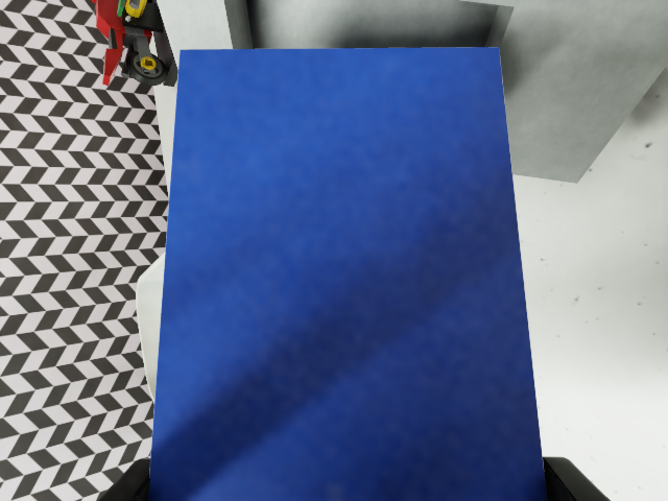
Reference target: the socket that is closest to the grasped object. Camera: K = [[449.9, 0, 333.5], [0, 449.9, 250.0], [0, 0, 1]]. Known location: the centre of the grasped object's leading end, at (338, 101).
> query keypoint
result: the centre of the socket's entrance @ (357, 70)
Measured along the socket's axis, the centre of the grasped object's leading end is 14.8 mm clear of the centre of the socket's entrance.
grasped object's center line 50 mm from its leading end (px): (341, 277)
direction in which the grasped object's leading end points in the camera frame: [-0.01, -0.98, 0.22]
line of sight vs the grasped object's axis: 59.0°
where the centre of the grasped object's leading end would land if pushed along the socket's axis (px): (346, 68)

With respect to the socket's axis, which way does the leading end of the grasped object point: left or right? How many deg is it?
left, 12.2°

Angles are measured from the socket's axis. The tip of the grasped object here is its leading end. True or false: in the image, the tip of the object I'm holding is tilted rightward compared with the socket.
False

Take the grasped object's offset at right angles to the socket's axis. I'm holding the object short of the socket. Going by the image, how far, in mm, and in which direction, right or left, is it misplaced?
3.3 mm, left

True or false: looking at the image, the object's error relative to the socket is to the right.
False

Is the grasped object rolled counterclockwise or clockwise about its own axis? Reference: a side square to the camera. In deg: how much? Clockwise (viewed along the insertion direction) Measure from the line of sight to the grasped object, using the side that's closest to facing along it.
clockwise, 1.3°

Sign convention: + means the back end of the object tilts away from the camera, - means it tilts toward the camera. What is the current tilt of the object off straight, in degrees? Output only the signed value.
+17.6

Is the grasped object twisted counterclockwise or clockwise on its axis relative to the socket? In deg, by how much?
clockwise, 0.1°
